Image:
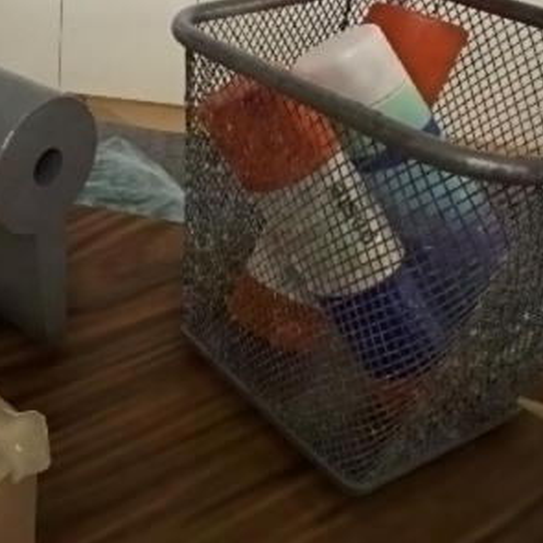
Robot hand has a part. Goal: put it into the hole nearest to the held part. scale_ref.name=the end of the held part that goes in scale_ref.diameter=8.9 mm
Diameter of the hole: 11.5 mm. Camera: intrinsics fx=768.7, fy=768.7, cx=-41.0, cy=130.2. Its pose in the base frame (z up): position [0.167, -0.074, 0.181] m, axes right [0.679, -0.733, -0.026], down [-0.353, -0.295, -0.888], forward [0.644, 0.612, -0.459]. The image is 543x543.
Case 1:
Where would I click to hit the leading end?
(517, 399)

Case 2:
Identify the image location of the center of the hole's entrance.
(48, 167)

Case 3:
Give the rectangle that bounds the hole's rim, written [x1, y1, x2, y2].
[33, 147, 62, 186]

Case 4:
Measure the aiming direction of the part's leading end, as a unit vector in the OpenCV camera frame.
[-0.77, -0.38, 0.51]

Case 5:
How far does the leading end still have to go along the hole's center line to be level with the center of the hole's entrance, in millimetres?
114.4 mm

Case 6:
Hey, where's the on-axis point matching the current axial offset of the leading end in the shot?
(515, 406)

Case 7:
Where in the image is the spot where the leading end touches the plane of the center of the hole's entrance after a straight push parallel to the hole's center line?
(45, 160)

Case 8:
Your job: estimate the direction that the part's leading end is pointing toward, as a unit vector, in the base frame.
[-0.06, 0.99, 0.12]

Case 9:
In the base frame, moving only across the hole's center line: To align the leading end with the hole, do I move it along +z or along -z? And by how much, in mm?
2.6 mm -z

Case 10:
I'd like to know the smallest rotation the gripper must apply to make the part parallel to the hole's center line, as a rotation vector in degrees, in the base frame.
[-7, 1, -11]

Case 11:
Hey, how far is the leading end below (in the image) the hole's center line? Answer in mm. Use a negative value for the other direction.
-1.2

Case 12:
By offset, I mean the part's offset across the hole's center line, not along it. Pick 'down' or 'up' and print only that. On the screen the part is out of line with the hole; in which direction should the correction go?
down

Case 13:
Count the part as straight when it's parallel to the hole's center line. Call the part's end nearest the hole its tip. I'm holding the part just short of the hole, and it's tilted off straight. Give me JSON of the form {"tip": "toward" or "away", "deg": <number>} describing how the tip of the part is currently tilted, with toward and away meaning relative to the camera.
{"tip": "toward", "deg": 13}

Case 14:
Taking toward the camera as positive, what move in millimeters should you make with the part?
-2.6 mm

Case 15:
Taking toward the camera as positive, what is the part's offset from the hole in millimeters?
2.6 mm
